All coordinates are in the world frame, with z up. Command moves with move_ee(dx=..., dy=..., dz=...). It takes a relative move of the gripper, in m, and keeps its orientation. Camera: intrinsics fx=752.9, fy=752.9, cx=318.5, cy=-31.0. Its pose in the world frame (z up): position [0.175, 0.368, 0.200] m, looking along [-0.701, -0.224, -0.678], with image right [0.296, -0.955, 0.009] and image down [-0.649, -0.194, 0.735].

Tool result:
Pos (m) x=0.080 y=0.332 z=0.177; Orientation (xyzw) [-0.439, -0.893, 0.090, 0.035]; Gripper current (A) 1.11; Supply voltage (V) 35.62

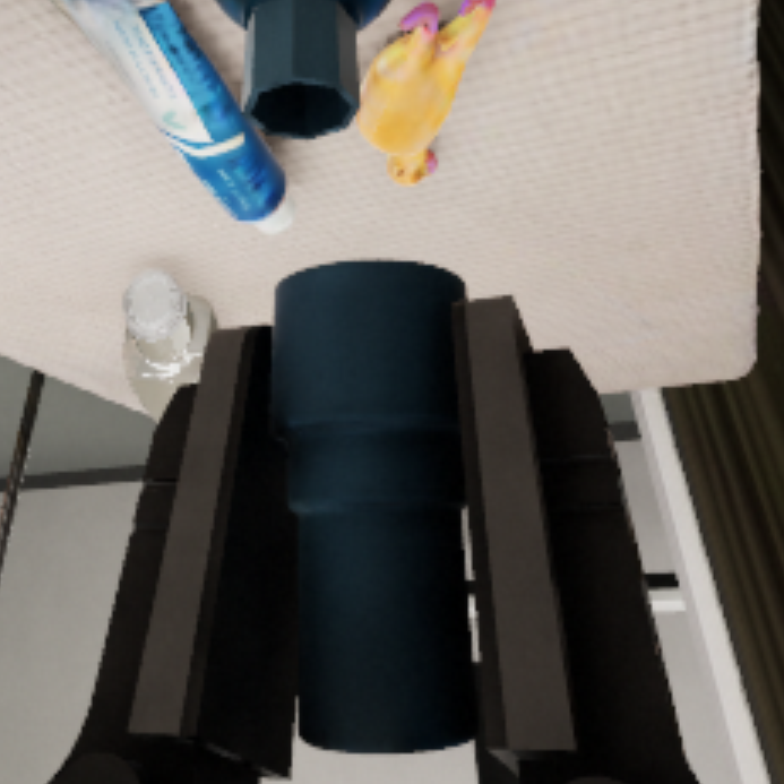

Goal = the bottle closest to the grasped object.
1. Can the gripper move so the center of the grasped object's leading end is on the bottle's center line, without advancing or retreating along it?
move_ee(dx=-0.006, dy=0.008, dz=0.000)

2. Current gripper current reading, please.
1.11 A
